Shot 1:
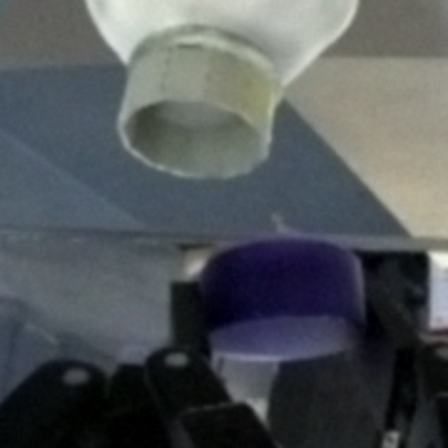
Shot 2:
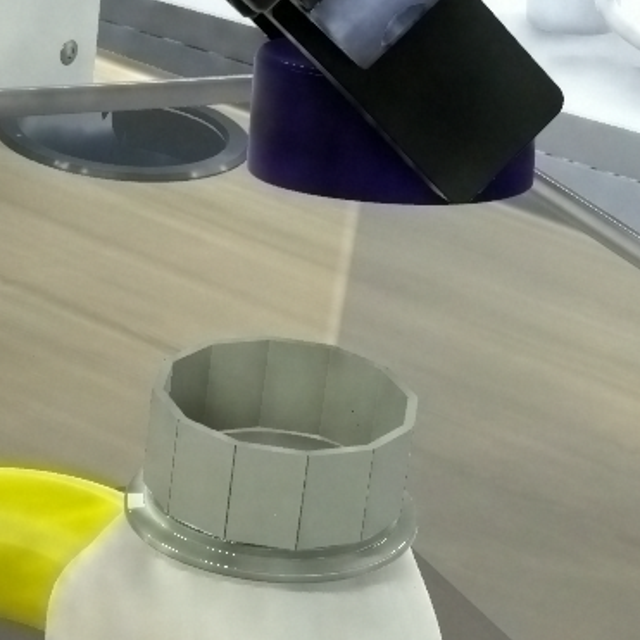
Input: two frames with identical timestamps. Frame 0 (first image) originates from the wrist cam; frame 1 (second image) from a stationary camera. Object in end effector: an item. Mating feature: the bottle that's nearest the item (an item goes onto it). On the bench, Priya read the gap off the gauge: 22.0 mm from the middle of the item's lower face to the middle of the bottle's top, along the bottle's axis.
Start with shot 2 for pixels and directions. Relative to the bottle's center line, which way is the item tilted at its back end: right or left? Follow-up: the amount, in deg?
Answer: Left, 4 degrees
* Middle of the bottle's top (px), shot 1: (193, 141)
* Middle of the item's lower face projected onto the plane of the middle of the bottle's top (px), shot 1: (286, 193)
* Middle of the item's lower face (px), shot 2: (389, 175)
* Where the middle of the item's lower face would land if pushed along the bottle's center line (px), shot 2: (370, 313)
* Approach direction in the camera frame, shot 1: [0.17, -0.88, 0.44]

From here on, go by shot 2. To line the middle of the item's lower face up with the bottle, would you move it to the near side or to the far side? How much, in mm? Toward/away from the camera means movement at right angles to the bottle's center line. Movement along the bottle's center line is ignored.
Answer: Near side, 30 mm

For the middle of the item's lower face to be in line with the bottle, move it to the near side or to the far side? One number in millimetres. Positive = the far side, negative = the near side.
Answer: -30

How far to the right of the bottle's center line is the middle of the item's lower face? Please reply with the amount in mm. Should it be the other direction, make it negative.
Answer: 10

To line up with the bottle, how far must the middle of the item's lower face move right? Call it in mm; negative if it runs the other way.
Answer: -10

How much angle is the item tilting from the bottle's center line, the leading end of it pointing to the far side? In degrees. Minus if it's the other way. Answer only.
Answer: -8
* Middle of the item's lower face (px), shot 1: (278, 272)
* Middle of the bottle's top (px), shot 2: (287, 392)
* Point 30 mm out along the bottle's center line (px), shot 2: (313, 187)
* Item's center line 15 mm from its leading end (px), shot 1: (282, 330)
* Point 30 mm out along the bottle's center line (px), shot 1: (173, 259)
